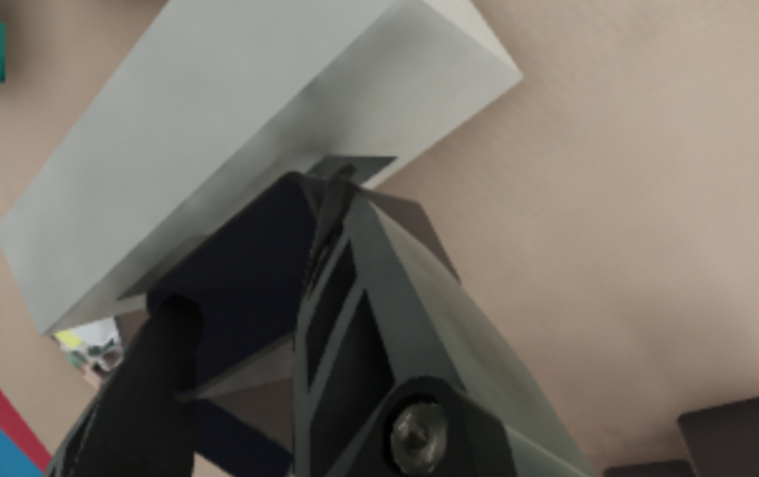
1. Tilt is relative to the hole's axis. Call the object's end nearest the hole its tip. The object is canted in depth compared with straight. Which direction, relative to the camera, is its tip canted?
Away from the camera
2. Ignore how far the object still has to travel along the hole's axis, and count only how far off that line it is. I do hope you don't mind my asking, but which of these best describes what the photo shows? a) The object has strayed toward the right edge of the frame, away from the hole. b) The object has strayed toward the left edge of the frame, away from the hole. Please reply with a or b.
a
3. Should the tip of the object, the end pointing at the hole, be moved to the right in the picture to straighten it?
No
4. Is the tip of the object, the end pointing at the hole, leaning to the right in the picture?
Yes
